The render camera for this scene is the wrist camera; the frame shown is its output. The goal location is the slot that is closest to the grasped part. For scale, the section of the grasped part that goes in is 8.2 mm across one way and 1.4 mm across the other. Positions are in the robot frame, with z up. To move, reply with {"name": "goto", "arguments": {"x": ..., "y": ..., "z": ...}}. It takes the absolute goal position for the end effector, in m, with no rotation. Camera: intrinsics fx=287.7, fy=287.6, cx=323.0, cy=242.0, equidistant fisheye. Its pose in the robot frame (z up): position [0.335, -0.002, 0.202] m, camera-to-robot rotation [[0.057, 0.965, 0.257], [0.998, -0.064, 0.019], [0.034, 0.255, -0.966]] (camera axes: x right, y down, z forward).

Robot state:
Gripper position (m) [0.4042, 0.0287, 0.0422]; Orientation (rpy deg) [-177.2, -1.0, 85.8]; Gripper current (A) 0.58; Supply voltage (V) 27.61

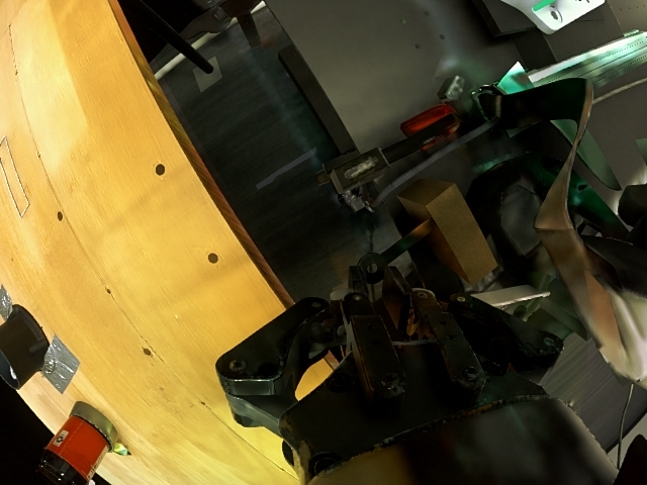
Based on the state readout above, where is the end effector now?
[0.4042, 0.0287, 0.0422]
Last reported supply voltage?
27.61 V
